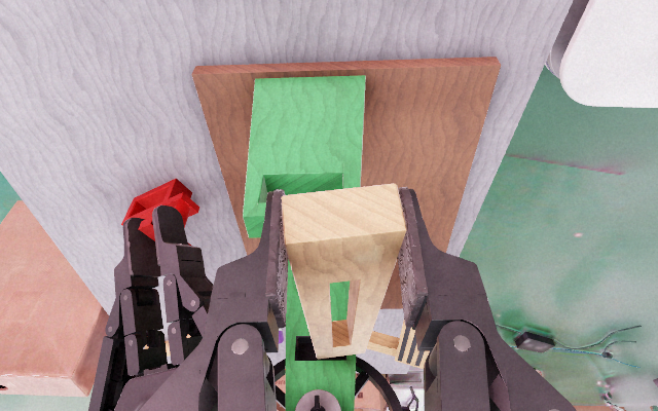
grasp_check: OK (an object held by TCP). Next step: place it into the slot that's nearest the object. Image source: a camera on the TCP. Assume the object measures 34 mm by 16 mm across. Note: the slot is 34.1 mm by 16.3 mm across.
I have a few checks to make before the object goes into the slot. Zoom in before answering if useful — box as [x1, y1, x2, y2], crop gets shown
[230, 230, 410, 410]
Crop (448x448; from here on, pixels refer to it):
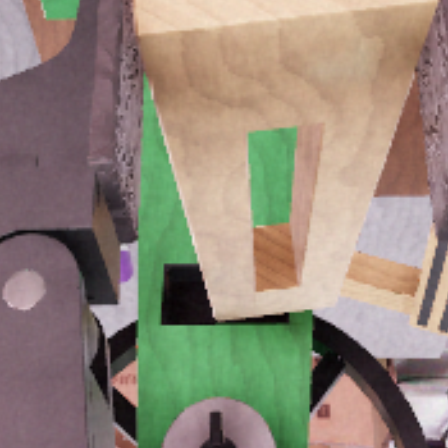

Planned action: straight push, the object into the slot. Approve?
No. Tilt the object's rear end 14° further from the camera, pivoting on its leading end. Roll it 7° clockwise, as seen from its rear end. Move the object 14 mm to the left. Then push it straight in.

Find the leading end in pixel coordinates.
(272, 284)

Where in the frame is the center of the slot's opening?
(224, 293)

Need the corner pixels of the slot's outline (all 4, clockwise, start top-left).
(165, 265), (285, 264), (286, 322), (161, 323)

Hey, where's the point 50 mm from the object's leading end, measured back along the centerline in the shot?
(273, 245)

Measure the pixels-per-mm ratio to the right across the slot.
3.5

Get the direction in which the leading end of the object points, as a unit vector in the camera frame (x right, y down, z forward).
[0.02, 0.49, 0.87]

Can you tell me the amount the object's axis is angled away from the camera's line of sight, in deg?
10°

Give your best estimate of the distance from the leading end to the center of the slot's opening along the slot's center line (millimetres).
2 mm

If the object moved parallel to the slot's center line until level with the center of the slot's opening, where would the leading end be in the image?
(272, 287)

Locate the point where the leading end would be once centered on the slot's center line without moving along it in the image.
(224, 289)

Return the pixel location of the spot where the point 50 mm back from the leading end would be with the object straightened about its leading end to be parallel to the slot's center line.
(269, 196)
